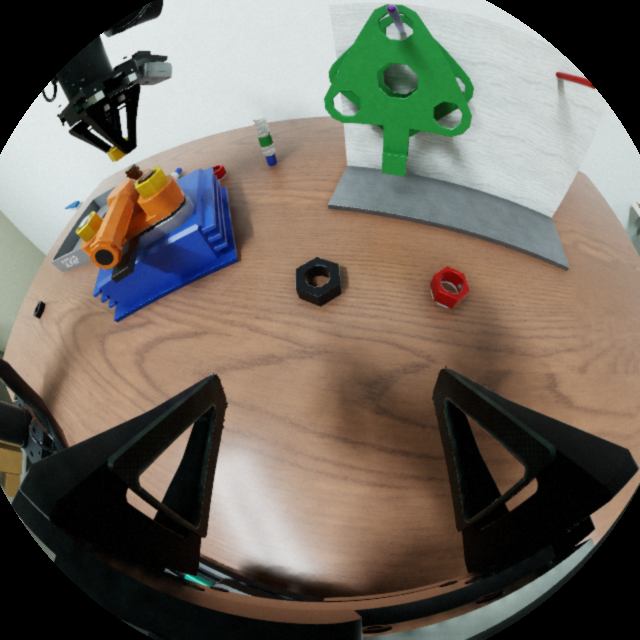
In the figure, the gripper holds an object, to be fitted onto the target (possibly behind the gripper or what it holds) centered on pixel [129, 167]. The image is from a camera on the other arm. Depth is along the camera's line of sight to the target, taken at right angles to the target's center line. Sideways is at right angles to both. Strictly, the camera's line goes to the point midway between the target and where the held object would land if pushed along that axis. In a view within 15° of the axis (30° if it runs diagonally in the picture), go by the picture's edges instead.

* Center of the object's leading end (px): x=123, y=154
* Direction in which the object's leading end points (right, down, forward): [0.07, 0.41, 0.91]
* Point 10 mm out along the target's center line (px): x=125, y=161
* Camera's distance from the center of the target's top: 35.3 cm
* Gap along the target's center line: 20.1 mm
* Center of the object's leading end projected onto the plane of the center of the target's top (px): x=131, y=166

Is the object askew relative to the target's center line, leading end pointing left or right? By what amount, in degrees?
Left, 1°

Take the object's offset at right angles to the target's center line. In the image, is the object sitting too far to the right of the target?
Yes

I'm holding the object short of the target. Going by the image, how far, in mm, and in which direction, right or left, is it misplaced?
2.9 mm, right
